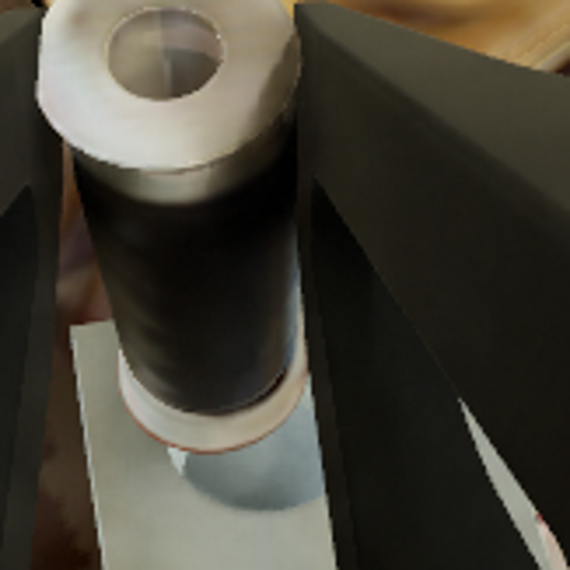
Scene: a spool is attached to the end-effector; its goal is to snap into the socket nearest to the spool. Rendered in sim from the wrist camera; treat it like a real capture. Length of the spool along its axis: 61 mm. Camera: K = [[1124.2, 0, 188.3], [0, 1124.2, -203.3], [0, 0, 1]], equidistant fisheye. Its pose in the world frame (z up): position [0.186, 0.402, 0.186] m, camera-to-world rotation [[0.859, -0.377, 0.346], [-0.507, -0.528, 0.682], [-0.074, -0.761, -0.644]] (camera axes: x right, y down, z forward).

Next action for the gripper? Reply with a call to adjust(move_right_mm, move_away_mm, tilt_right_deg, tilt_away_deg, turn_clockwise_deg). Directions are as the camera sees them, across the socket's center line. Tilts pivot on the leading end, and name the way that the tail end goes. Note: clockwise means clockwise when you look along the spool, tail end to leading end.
adjust(5.3, -2.1, 0, 0, 0)
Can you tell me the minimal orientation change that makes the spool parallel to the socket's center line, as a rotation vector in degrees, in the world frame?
[0, 0, 0]
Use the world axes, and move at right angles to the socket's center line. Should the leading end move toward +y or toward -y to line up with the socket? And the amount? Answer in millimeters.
-y, 4 mm
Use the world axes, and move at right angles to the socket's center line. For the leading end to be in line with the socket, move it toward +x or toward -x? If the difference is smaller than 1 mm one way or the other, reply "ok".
+x
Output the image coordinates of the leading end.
(212, 374)
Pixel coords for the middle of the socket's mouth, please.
(265, 422)
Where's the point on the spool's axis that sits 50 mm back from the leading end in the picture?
(170, 144)
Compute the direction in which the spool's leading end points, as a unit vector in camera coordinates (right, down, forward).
[0.08, 0.76, 0.65]
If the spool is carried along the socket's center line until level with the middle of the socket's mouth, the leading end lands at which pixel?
(218, 412)
